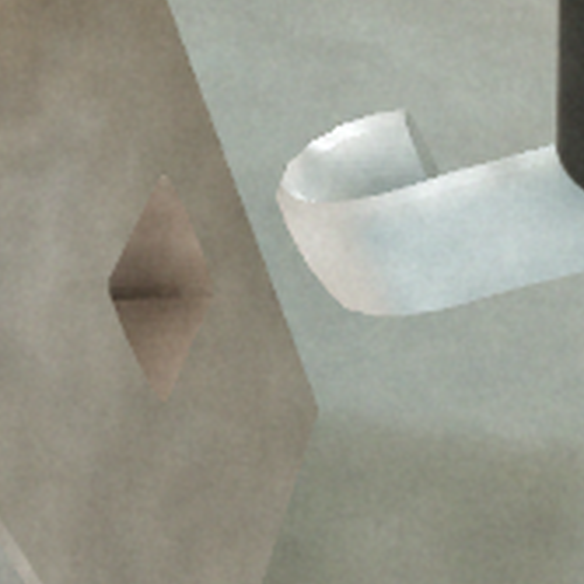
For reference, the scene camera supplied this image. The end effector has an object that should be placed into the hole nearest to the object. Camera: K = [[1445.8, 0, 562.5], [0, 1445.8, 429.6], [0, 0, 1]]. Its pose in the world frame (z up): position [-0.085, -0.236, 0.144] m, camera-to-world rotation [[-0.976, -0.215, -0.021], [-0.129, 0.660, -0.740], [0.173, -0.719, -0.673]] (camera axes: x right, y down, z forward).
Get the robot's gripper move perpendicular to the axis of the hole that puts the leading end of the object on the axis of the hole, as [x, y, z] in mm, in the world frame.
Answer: [-1.4, -0.4, -4.4]

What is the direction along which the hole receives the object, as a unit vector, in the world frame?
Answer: [0.95, 0.00, -0.30]

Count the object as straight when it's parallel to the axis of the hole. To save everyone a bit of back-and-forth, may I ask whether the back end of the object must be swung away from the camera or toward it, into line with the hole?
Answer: Away

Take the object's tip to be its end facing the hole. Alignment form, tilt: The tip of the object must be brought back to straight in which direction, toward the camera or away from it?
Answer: The tip must be brought back 3° toward the camera.

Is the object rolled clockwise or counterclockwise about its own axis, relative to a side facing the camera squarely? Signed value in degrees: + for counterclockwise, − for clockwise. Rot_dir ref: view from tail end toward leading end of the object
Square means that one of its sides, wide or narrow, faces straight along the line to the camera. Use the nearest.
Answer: 33

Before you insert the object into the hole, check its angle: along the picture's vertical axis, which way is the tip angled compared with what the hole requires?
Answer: Down

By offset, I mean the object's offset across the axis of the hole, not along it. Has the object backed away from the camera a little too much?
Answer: No

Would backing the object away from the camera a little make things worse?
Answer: No

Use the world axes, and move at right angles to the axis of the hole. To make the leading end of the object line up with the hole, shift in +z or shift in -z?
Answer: -z

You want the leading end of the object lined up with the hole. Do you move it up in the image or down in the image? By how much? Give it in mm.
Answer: 3.6 mm down

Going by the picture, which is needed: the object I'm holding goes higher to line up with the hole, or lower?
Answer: lower

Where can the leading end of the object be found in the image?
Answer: (302, 235)

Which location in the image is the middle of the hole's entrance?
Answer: (164, 288)

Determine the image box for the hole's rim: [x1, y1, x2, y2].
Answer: [103, 164, 216, 412]

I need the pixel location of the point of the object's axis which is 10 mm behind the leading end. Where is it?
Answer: (426, 204)

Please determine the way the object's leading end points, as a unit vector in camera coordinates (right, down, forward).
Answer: [-0.95, 0.19, 0.25]

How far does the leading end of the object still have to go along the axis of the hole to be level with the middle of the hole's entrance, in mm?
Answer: 12.7 mm

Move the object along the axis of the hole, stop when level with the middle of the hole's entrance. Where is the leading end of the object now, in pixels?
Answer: (144, 241)
